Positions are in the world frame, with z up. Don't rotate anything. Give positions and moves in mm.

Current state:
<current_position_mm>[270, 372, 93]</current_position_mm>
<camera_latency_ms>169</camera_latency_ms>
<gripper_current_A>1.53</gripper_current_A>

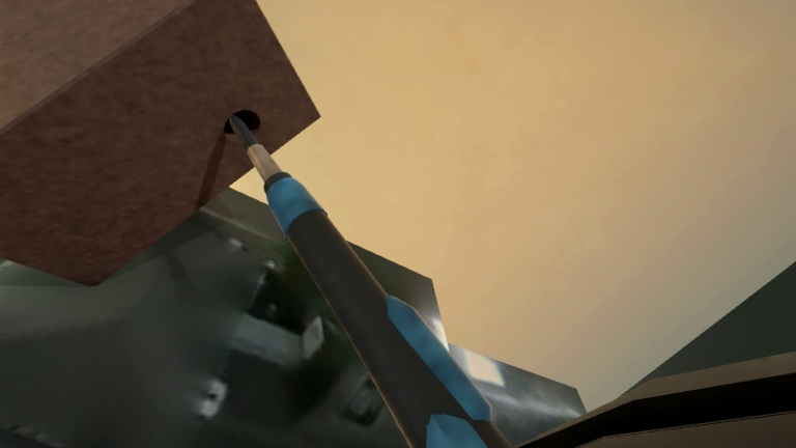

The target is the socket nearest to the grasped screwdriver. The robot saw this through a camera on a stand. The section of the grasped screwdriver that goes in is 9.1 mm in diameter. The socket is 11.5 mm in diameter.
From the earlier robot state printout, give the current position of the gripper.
[270, 372, 93]

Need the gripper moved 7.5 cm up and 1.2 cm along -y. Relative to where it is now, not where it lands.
[0, -12, 75]
